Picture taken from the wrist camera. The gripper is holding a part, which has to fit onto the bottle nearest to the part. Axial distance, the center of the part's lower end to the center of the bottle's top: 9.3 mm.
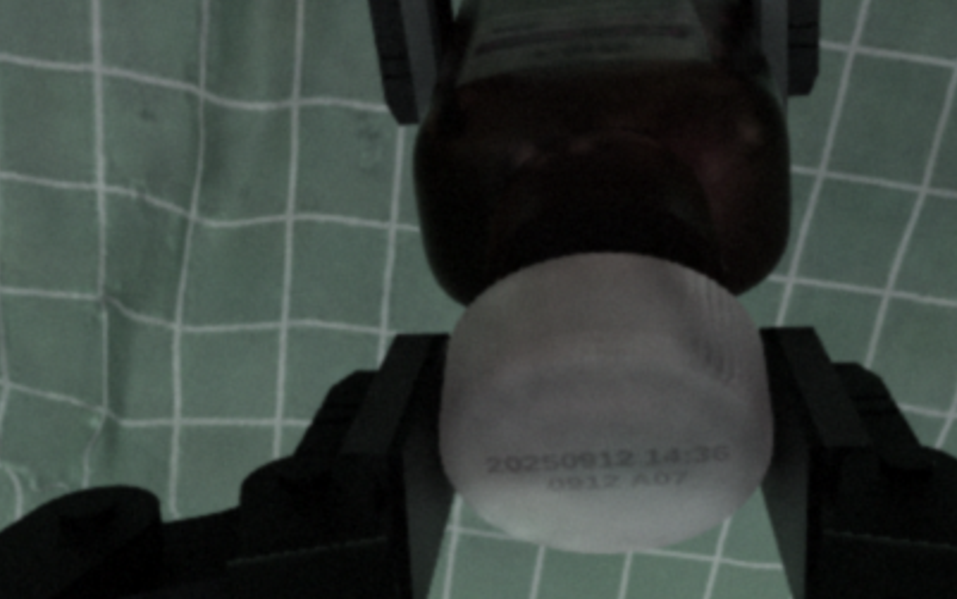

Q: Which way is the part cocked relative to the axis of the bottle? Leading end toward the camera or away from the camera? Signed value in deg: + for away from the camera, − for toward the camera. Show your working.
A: If it were straight, the part would be seen about 34° from end-on
It's seen about 48° from end-on
Its tail end leans 48 - 34 = 14° away from the camera, so its leading end points toward the camera
Final answer: -14
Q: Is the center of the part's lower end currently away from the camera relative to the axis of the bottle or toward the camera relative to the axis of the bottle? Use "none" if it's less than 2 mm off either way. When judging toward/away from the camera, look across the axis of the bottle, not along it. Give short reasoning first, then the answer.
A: Leading end at [604, 366], bottle at [604, 310]
Gap along the axis ≈ 9.3 mm
Pushed straight on, it lands at [604, 328]
Its miss has a component of 17.8 px away from the camera
Scale that way ≈ 6.18 px/mm
Offset = 17.8 / 6.18 = 2.9 mm
Final answer: Away
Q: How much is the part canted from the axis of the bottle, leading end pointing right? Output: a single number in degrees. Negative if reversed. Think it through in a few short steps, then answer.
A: Leading end at [604, 366]
10 mm back along its center line: [605, 426]
If it were straight, that would be at [605, 412]
The difference has a component of 0.3 px right
At about 8.05 px/mm, that's 0.3 / 8.05 = 0.0 mm
Its tail end leans asin(0.0 / 10) = 0° that way
Final answer: 0
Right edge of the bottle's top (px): [731, 308]
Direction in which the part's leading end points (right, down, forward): [-0.01, -0.65, 0.76]
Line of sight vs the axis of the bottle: 32 degrees
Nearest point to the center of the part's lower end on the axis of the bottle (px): [605, 347]
